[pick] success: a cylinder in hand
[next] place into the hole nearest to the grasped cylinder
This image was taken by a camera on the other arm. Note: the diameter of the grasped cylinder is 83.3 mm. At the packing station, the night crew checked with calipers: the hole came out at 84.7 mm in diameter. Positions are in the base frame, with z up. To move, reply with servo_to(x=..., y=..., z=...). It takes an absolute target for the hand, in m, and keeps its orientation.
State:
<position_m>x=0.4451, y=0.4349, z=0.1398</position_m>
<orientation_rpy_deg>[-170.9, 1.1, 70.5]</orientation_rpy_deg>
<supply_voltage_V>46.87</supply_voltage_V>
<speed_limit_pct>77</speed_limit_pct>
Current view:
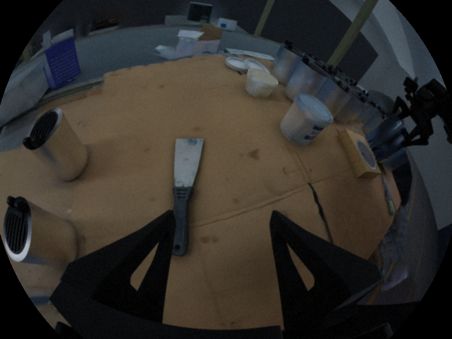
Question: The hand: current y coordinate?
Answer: 0.4349
